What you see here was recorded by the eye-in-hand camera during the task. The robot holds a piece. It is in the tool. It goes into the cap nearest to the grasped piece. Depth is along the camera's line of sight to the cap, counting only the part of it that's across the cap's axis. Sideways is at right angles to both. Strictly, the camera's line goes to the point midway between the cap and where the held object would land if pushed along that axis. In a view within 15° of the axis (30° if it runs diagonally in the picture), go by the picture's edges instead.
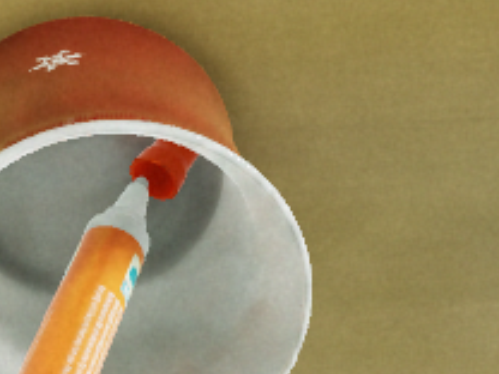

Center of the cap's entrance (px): (153, 179)
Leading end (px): (142, 180)
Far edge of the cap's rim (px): (145, 190)
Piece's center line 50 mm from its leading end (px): (89, 304)
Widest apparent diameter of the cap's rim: 45 px
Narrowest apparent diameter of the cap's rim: 29 px
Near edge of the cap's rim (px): (163, 167)
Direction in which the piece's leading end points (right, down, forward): [0.20, -0.61, 0.76]
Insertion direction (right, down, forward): [0.43, -0.64, 0.64]
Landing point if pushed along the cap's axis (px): (151, 169)

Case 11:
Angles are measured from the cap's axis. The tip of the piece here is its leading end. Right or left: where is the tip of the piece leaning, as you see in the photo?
left

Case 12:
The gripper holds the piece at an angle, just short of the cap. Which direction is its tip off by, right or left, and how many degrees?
Left, 9.1 degrees

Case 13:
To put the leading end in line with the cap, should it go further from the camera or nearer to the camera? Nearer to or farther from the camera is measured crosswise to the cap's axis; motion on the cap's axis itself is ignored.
Further

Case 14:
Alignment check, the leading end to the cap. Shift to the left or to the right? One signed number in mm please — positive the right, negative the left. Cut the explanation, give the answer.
+2.2

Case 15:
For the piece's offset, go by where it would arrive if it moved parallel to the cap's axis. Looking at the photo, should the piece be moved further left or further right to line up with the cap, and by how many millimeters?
Further right, 2.2 mm

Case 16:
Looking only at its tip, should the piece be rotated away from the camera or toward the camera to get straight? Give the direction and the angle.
Toward the camera, 12.2°
